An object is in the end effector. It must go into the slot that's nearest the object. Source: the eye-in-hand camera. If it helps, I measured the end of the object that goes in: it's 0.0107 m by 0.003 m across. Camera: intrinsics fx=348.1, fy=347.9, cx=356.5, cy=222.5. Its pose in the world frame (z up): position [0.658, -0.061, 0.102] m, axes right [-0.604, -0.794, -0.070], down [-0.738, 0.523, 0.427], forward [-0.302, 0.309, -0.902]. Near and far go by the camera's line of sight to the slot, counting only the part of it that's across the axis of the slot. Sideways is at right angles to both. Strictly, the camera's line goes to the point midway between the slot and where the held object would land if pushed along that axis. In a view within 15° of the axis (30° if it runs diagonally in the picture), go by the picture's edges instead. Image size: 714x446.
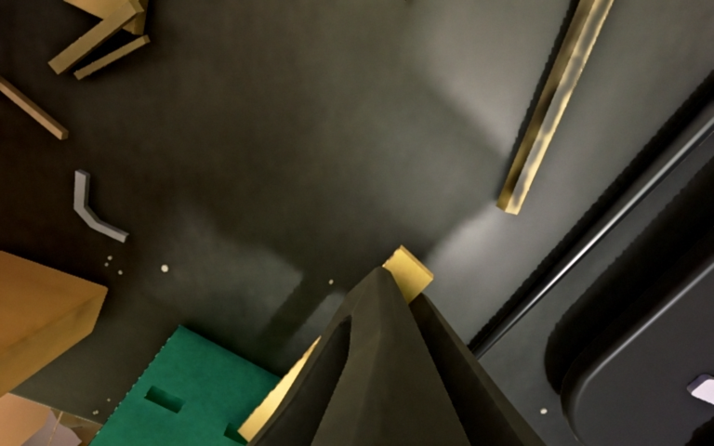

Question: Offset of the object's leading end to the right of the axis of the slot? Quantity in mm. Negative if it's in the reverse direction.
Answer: 2.7
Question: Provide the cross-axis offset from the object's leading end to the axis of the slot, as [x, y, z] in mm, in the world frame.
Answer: [2.4, 0.8, -1.0]
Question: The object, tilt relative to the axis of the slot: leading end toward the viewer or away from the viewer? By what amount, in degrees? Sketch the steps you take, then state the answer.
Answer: Leading end at (250, 439)
50 mm back along its center line: (333, 352)
If it were straight, that would be at (331, 353)
The difference has a component of 2.7 px away from the viewer
At about 2.4 px/mm, that's 2.7 / 2.4 = 1.1 mm
Its back end leans asin(1.1 / 50) = 1° that way, so its leading end points toward the viewer
=> Toward, 1°
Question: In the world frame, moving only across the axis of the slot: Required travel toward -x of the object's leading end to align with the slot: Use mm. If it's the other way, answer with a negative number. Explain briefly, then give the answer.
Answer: Move to the right ≈ -2.7 mm, along [-0.87, -0.28, 0.40]
Move away from the viewer ≈ -0.1 mm, along [-0.38, -0.12, -0.91]
x: -2.7 × -0.87 + -0.1 × -0.38 = 2.4 mm
=> -2.4
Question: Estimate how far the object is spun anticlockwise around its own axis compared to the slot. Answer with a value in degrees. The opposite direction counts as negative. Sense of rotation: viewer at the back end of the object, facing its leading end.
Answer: -16
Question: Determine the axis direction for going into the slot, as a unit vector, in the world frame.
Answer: [-0.30, 0.95, 0.00]
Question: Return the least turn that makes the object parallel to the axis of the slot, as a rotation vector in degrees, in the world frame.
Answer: [-1, 0, 1]
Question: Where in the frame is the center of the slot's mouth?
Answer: (242, 436)
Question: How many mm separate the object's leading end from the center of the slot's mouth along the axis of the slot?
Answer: 2.4 mm
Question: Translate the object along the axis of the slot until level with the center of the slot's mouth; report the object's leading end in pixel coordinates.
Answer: (247, 442)
